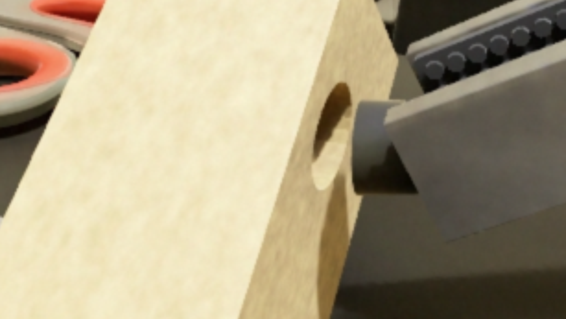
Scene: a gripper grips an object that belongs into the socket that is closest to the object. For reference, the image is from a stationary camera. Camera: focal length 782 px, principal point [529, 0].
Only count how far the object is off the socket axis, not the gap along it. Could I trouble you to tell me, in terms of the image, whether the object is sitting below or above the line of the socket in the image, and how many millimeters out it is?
Below, 1 mm

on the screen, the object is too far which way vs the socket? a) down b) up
a

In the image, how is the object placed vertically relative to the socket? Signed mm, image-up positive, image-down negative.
-1 mm

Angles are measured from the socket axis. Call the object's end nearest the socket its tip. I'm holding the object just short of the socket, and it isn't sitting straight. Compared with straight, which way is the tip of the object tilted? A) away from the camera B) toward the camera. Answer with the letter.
B

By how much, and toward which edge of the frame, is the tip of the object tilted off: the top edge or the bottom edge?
9° toward the bottom edge

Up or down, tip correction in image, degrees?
Up 9°

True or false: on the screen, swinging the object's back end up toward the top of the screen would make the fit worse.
True

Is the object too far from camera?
No
